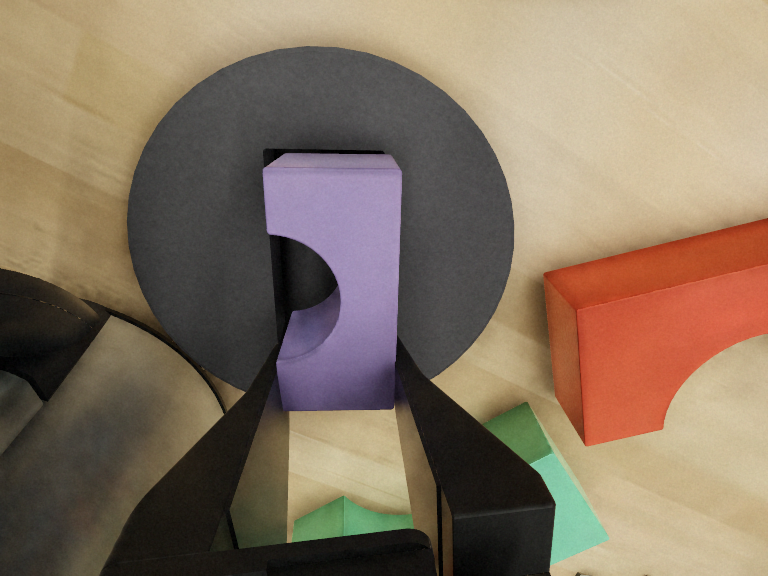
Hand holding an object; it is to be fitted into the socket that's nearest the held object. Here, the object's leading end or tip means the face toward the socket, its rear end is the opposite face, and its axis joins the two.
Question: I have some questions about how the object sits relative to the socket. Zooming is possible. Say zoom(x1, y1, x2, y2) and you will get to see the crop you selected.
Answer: zoom(80, 30, 440, 390)
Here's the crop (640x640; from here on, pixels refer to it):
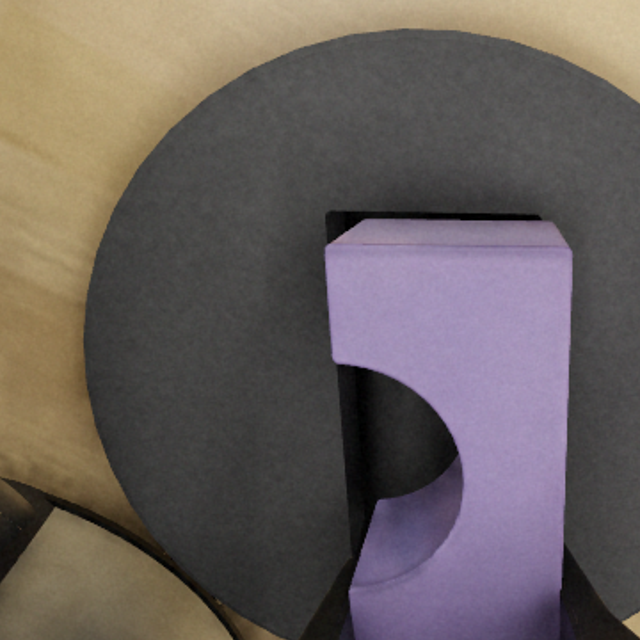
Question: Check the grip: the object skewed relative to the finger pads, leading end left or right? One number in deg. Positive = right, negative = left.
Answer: 2
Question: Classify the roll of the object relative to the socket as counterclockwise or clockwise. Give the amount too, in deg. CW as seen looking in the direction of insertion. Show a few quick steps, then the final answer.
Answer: Across its leading end, its midline runs from [371, 411] to [551, 411]
Matched to the socket, that would run from [371, 410] to [550, 412]
So it's rolled about 0°
Answer: 0 degrees
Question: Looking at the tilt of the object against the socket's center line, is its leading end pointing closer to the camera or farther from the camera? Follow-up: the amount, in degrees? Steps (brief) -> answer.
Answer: If it were straight, the object would be seen about 23° from end-on
It's seen about 18° from end-on
Its rear end leans 23 - 18 = 5° closer to the camera, so its leading end points farther from the camera
Answer: farther, 5 degrees
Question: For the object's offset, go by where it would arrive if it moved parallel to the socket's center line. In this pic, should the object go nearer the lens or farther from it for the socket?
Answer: Farther
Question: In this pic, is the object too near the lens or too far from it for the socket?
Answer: Too near
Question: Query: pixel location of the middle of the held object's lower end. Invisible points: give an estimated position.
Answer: [461, 411]
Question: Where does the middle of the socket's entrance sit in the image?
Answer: [438, 407]
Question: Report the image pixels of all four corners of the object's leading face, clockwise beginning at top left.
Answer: [360, 218], [555, 221], [546, 574], [380, 575]
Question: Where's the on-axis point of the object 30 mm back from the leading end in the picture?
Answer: [455, 467]
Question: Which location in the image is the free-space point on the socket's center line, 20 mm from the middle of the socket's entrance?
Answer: [434, 448]
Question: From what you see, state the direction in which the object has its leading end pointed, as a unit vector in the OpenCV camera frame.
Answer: [-0.05, -0.36, 0.93]
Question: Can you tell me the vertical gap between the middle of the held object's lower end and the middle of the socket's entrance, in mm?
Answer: 6.3 mm
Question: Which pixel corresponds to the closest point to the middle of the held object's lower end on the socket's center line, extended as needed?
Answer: [437, 419]
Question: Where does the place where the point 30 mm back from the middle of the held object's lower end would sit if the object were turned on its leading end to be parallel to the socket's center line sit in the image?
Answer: [458, 479]
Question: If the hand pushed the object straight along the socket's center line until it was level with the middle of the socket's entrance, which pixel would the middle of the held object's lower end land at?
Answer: [462, 399]
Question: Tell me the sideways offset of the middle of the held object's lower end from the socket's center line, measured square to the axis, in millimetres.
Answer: 5.2 mm
